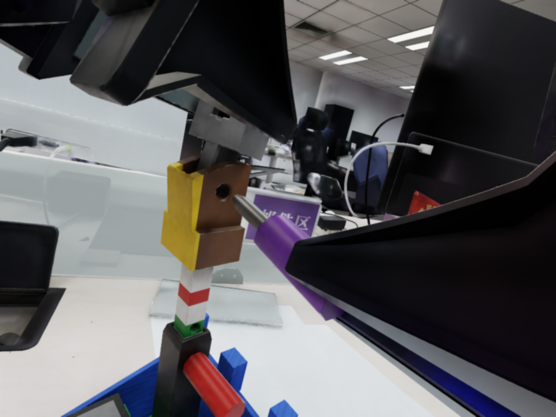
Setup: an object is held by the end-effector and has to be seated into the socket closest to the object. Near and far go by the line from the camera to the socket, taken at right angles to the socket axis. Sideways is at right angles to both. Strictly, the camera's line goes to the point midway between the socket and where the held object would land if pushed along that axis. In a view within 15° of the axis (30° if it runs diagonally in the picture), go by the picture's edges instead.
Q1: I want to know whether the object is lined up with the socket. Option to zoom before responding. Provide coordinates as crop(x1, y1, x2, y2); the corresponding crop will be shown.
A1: crop(170, 140, 280, 250)
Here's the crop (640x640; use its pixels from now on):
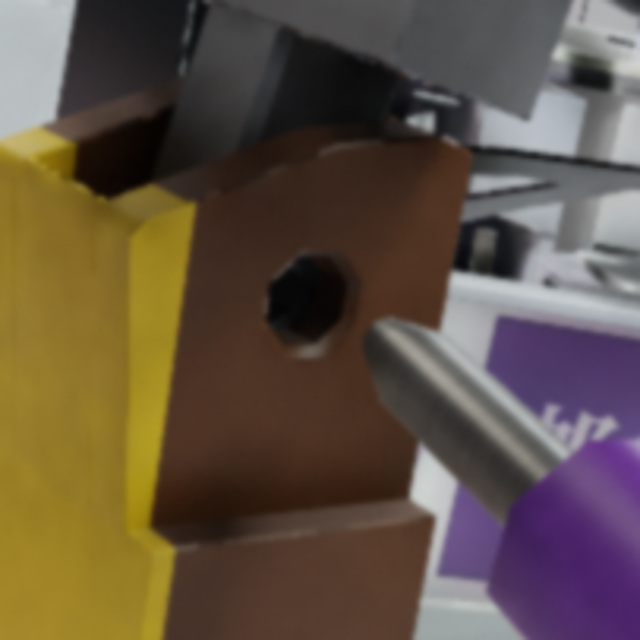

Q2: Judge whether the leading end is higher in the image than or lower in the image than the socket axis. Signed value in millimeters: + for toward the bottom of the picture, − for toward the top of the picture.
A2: -0.2

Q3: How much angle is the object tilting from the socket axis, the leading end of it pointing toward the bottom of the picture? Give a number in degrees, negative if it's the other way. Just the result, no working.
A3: -10

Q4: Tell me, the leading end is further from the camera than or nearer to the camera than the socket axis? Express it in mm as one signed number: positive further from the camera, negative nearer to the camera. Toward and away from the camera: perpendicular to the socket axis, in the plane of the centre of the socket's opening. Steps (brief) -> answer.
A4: Leading end at (382, 338), socket at (312, 303)
Gap along the axis ≈ 10.1 mm
Pushed straight in, it lands at (307, 298)
Its miss has a component of 6.6 px nearer to the camera
Scale that way ≈ 9.85 px/mm
Offset = 6.6 / 9.85 = 0.7 mm
So: -0.7

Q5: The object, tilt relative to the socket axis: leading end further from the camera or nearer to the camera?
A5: further

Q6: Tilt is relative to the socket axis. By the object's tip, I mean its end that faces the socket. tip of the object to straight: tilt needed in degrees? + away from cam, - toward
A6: -4°

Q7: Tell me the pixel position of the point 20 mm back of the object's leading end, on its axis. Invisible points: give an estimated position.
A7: (514, 465)

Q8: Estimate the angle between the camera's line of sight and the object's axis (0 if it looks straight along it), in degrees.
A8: 38

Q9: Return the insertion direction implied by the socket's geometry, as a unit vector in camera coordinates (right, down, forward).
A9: [-0.68, -0.34, 0.65]

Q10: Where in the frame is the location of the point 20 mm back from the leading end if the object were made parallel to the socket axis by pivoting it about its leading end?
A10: (554, 430)
